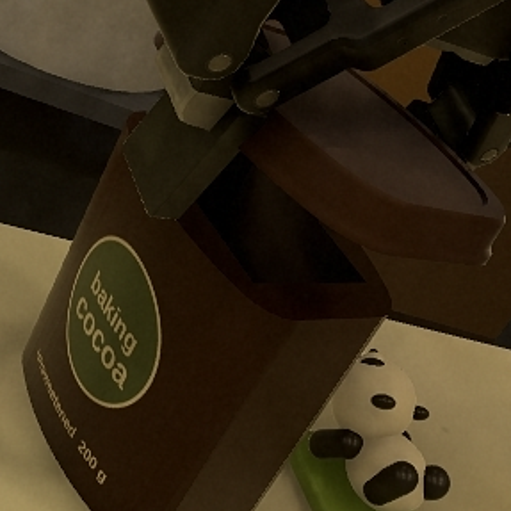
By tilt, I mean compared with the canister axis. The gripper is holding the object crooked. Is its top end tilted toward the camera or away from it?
away

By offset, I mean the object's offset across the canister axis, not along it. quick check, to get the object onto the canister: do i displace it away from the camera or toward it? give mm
away from the camera, 25 mm

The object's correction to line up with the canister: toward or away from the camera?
Away
